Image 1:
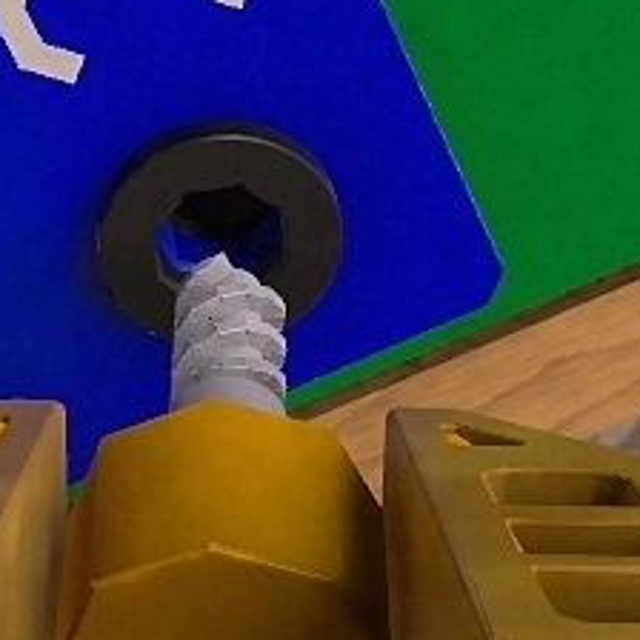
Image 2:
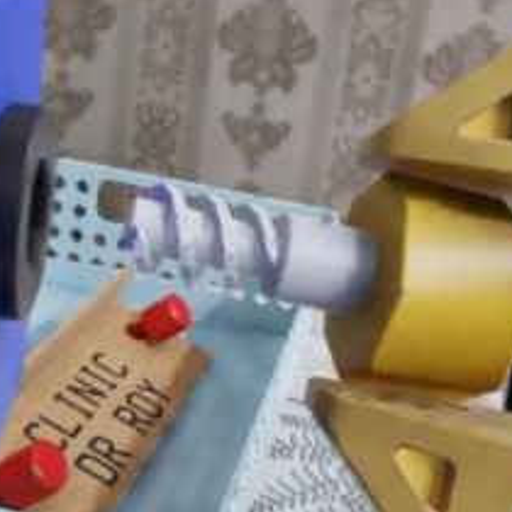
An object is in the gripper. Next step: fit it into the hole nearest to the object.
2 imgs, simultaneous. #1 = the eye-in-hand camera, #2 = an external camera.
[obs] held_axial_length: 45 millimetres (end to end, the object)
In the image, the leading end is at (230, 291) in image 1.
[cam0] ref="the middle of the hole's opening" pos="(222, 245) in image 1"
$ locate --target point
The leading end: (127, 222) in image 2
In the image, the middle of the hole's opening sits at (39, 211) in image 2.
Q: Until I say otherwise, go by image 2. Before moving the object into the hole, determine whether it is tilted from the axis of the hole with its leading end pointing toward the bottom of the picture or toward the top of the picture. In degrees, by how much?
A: 7° up
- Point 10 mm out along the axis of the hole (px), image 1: (233, 300)
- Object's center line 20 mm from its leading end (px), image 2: (296, 259)
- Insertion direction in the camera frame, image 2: [-0.98, -0.11, -0.15]
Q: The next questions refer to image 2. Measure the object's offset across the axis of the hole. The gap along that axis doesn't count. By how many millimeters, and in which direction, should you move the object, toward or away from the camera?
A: 1 mm away from the camera
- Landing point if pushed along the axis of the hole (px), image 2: (37, 213)
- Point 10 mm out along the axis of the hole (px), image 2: (130, 220)
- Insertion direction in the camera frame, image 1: [-0.10, -0.42, 0.90]
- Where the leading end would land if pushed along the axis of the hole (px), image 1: (219, 238)
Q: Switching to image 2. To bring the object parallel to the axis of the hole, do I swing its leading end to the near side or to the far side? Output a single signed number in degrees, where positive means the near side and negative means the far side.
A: -8
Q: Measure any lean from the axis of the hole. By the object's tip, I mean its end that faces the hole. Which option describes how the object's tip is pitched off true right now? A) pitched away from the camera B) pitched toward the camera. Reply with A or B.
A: B
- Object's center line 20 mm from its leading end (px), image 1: (226, 441)
